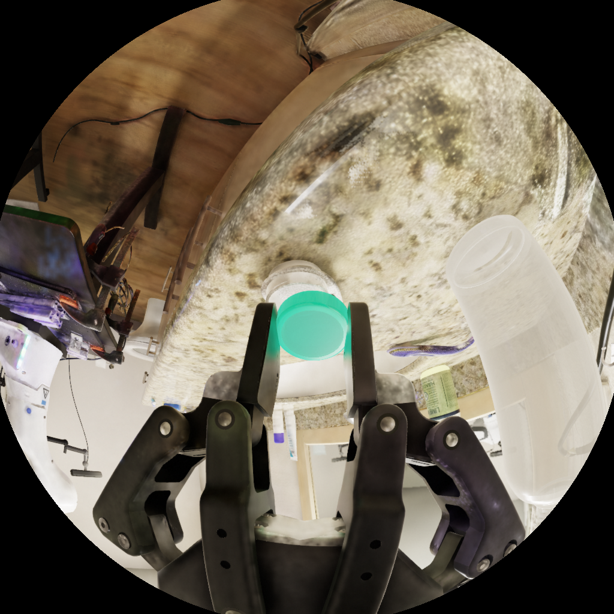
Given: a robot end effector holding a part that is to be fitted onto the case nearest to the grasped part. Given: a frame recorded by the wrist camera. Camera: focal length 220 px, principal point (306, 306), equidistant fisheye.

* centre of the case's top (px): (297, 302)
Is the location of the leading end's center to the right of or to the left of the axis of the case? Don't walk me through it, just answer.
right
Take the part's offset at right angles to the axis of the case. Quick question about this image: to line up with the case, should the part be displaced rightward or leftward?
It should be displaced leftward.
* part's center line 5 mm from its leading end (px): (312, 330)
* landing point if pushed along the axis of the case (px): (310, 301)
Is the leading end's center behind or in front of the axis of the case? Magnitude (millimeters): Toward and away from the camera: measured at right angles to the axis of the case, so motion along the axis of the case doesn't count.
1.1 mm behind
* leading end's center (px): (313, 322)
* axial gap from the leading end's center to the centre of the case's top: 10.2 mm
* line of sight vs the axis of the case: 58 degrees
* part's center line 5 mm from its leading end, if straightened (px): (314, 333)
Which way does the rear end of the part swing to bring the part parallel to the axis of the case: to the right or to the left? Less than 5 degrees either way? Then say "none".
right
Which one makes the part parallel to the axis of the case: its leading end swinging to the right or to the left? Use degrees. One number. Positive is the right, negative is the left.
-8
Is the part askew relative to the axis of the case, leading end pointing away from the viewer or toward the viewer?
away
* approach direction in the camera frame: [-0.10, -0.85, 0.51]
